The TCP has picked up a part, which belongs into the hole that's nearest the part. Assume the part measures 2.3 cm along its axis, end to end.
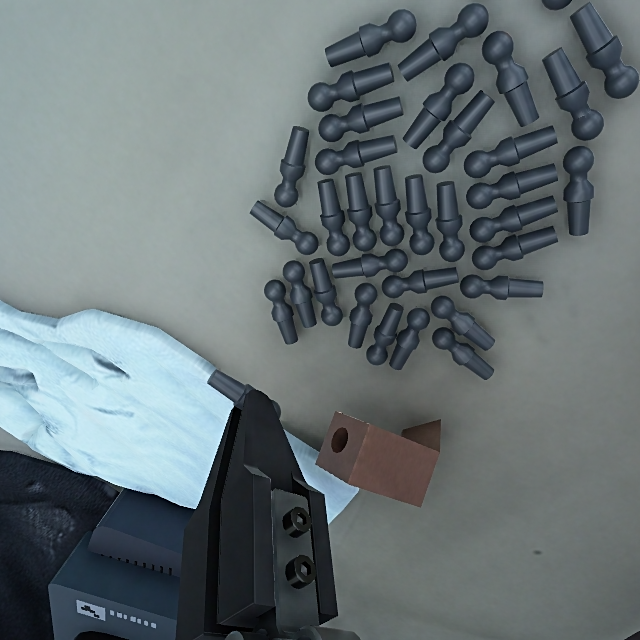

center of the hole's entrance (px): (339, 440)
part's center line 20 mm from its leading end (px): (221, 382)
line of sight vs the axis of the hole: 54.0°
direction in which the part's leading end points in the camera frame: [0.78, 0.56, 0.29]
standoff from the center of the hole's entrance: 24.5 mm
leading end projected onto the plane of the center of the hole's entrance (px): (343, 442)
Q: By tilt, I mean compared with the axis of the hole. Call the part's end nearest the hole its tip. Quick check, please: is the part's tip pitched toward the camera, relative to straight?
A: Yes
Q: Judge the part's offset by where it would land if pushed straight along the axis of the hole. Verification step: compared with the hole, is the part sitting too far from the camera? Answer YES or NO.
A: NO
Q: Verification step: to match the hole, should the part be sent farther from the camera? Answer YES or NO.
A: YES
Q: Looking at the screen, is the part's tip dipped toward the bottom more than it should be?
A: Yes
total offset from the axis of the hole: 2.4 mm
